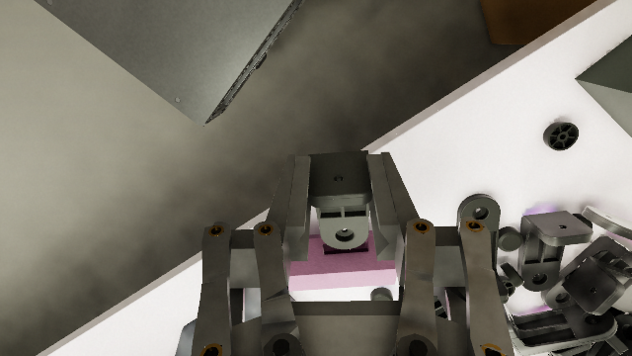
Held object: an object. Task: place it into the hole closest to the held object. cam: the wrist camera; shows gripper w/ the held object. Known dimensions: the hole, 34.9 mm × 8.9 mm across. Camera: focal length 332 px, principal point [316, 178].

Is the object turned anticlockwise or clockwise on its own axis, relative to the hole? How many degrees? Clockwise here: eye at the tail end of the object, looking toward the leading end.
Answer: 2 deg clockwise

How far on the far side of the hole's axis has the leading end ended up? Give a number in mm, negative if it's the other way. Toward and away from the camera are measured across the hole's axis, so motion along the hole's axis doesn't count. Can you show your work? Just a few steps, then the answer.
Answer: Leading end at [345, 246], hole at [345, 247]
Gap along the axis ≈ 3.5 mm
Pushed straight in, it lands at [345, 248]
Its miss has a component of 0.3 px nearer to the camera
Scale that way ≈ 1.24 px/mm
Offset = 0.3 / 1.24 = 0.2 mm
Answer: -0.2

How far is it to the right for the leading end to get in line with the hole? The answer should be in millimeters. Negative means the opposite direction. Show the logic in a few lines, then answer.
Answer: Leading end at [345, 246], hole at [345, 247]
Gap along the axis ≈ 3.5 mm
Pushed straight in, it lands at [345, 248]
Its miss has a component of 0.2 px to the right
Scale that way ≈ 1.33 px/mm
Offset = 0.2 / 1.33 = 0.2 mm
Answer: -0.2

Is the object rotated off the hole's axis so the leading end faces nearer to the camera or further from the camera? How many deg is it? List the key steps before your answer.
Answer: Leading end at [345, 246]
50 mm back along its center line: [341, 196]
If it were straight, that would be at [342, 211]
The difference has a component of 16.1 px further from the camera
At about 1.34 px/mm, that's 16.1 / 1.34 = 12.0 mm
Its tail end leans asin(12.0 / 50) = 14° that way, so its leading end points nearer to the camera
Answer: 14 deg nearer
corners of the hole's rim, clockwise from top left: [322, 244], [368, 240], [369, 251], [322, 254]
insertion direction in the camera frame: [0.11, 0.59, 0.80]
